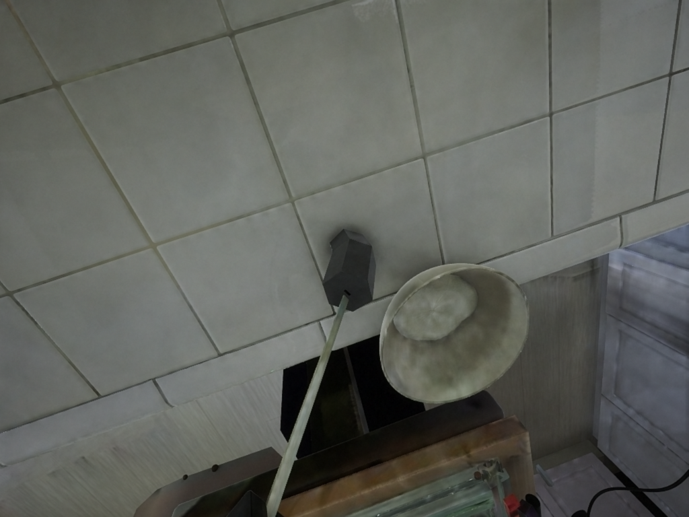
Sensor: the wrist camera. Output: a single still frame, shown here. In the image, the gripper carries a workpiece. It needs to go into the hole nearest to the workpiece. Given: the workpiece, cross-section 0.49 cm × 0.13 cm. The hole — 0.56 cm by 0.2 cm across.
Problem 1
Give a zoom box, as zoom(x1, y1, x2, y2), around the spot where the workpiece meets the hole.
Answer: zoom(310, 250, 410, 350)
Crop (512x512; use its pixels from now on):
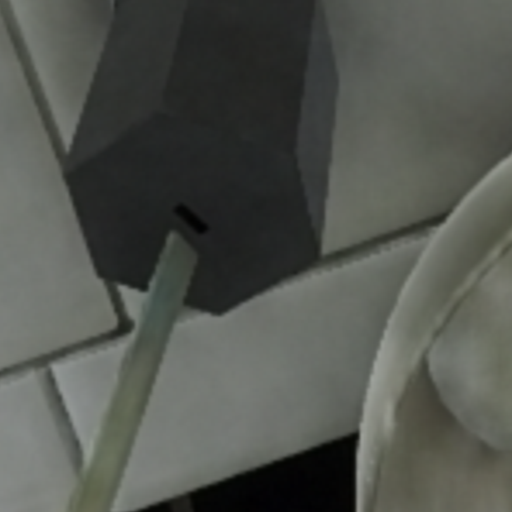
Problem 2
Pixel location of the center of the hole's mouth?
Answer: [191, 219]
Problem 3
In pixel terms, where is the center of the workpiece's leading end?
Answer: [183, 245]
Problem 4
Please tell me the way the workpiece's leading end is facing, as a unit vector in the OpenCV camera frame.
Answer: [0.21, -0.48, 0.85]
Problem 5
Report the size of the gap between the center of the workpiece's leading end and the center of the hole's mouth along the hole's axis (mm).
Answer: 3
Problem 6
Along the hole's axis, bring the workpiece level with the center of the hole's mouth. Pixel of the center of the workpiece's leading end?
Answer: [187, 228]
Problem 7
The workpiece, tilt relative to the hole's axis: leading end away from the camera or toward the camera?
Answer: away
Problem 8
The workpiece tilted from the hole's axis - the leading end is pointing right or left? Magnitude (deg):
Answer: 5 degrees right
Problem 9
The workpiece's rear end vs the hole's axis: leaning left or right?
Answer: left
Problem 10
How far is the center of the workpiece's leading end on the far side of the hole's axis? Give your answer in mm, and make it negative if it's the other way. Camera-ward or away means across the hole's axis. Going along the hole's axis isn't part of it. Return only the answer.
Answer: +2
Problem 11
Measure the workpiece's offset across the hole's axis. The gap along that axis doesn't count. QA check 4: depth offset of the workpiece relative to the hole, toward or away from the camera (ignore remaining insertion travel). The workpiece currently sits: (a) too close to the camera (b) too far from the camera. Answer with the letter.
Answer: b
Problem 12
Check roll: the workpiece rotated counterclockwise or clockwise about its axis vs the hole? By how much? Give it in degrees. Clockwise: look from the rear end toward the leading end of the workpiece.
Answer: Can't tell exactly from this view: probably between 20 degrees clockwise and 9 degrees counterclockwise. I'd look again from closer, or from another side.
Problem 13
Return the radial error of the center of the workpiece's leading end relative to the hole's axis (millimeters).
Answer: 2
